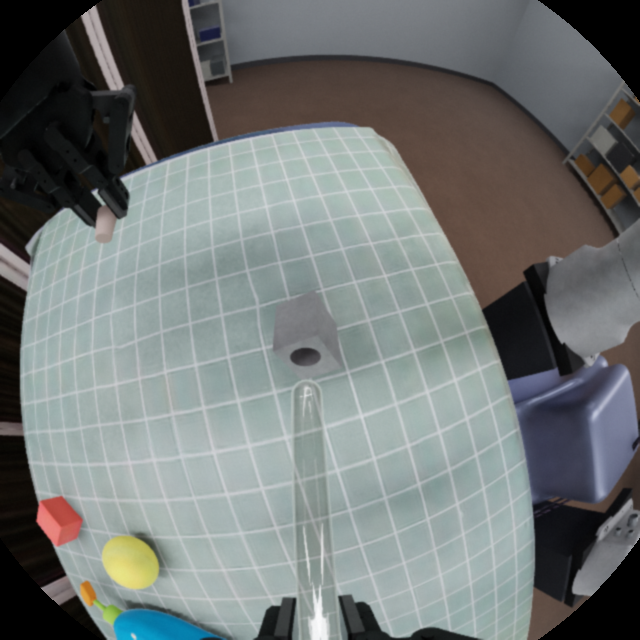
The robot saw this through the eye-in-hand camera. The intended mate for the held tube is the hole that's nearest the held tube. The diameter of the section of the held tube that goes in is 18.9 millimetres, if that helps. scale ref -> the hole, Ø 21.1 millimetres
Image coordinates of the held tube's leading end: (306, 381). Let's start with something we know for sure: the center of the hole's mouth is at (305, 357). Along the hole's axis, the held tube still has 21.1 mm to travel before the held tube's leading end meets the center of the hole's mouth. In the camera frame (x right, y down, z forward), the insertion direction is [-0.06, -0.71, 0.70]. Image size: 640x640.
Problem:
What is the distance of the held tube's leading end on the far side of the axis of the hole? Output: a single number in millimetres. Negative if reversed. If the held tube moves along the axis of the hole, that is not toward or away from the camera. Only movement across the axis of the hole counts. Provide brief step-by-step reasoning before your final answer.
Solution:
Leading end at (306, 381), hole at (305, 357)
Gap along the axis ≈ 21.1 mm
Pushed straight in, it lands at (305, 355)
Its miss has a component of 1.9 px nearer to the camera
Scale that way ≈ 0.88 px/mm
Offset = 1.9 / 0.88 = 2.2 mm
=> -2.2
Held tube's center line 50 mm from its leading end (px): (309, 458)
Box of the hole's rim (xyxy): [290, 347, 320, 366]
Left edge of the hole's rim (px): (290, 357)
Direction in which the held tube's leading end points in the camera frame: [-0.06, -0.71, 0.71]
